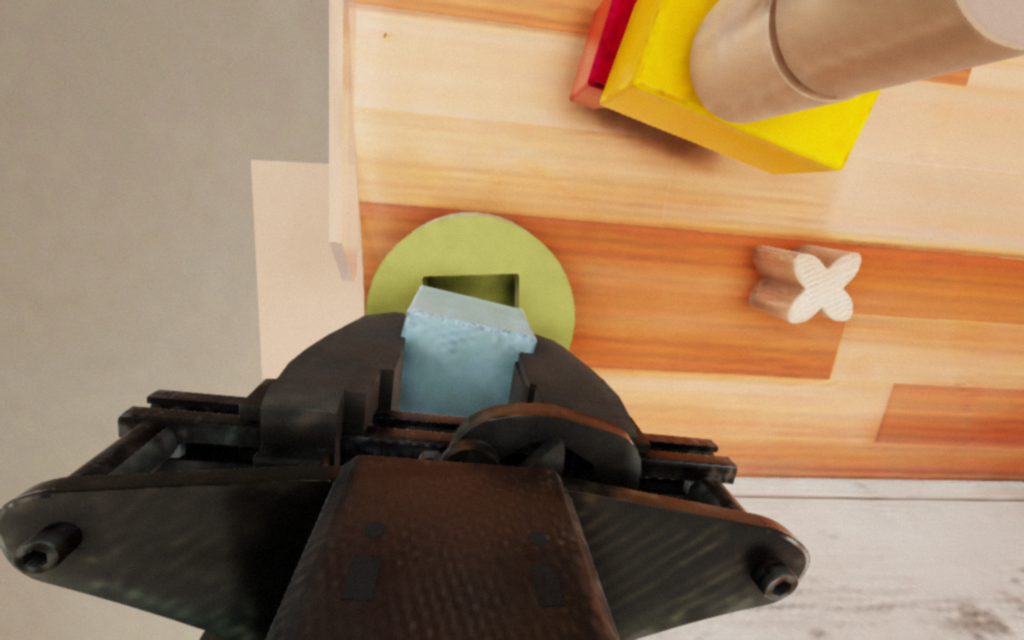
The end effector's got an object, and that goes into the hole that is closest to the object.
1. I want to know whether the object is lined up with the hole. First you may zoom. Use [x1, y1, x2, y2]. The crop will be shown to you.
[360, 240, 550, 430]
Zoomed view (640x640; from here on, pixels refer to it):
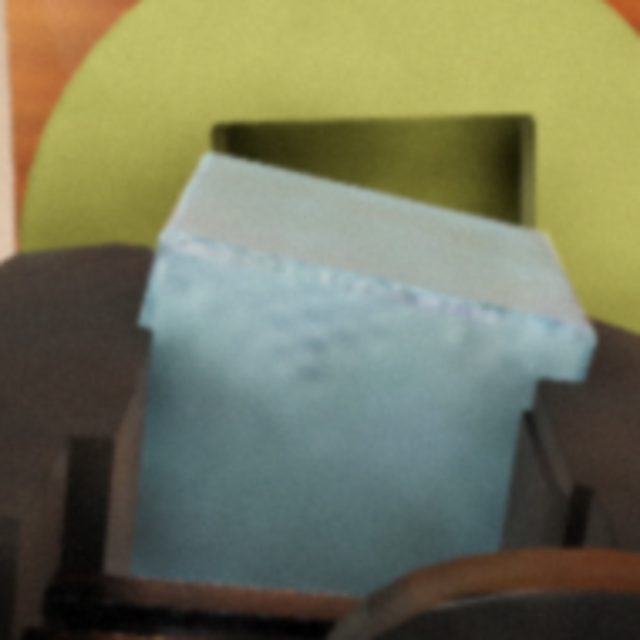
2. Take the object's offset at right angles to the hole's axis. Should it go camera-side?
No.
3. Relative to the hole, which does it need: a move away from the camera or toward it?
away
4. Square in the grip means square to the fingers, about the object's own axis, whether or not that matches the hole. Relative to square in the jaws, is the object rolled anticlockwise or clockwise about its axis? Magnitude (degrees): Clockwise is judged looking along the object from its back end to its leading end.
7° clockwise
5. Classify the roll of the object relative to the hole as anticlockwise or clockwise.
Clockwise
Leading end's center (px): (335, 358)
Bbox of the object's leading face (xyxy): [124, 144, 550, 555]
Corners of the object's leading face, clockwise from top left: (205, 144), (550, 231), (454, 555), (124, 483)
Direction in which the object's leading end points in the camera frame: [-0.10, -0.27, 0.96]
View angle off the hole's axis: 16°
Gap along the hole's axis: 27.4 mm
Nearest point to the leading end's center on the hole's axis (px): (380, 369)
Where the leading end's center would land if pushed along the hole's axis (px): (341, 269)
